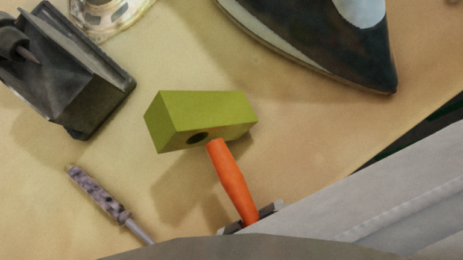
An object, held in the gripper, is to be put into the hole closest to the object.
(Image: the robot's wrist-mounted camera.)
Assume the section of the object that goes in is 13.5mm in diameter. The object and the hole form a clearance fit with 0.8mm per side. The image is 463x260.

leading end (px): [212, 139]
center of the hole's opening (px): [197, 138]
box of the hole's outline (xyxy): [185, 131, 208, 144]
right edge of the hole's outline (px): [208, 133]
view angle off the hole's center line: 71 deg
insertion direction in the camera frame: [-0.43, -0.85, 0.30]
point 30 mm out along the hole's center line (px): [217, 182]
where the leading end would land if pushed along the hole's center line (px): [209, 133]
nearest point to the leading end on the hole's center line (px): [200, 144]
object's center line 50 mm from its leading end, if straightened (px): [249, 217]
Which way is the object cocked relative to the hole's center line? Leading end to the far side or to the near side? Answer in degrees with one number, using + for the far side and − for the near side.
-3
